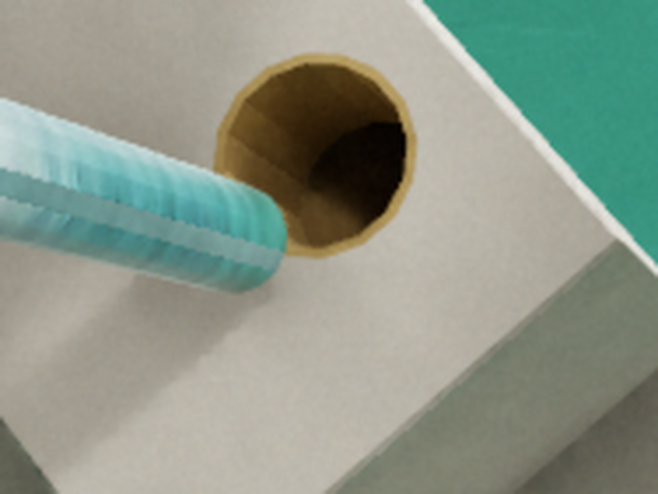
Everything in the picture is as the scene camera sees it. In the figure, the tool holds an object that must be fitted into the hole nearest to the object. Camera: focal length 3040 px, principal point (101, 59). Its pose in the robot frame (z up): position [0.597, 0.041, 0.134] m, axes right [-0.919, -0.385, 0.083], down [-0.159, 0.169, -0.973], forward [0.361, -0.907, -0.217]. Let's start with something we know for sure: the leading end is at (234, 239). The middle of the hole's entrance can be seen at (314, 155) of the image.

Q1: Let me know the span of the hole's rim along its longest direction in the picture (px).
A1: 190 px
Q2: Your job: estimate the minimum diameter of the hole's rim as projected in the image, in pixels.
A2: 176 px
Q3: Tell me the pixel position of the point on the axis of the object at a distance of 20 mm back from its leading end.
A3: (134, 209)
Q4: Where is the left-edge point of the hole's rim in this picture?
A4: (222, 161)
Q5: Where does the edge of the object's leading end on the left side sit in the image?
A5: (182, 242)
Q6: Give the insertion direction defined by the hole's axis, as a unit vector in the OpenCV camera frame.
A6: [0.32, 0.22, 0.92]
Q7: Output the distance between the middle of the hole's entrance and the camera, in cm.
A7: 20.8 cm
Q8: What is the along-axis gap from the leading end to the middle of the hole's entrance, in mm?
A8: 3.8 mm
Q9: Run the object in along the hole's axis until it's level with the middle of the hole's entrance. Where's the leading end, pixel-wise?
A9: (250, 248)
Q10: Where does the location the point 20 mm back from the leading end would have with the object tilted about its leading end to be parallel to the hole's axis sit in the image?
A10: (141, 185)
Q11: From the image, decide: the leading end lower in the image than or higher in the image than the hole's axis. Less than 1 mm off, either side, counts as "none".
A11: lower
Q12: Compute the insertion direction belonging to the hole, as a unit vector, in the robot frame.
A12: [0.00, -0.92, -0.38]
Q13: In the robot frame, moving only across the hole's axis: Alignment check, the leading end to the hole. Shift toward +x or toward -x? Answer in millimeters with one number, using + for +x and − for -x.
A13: -3.0
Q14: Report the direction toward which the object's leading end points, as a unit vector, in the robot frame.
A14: [-0.01, -0.95, -0.31]
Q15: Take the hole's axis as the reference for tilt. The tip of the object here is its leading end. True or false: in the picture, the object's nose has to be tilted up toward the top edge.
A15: False
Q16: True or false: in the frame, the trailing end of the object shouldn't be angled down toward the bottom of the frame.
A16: True
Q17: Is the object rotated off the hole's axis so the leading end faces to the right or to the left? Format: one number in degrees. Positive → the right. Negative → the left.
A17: +1.5
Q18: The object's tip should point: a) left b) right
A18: a
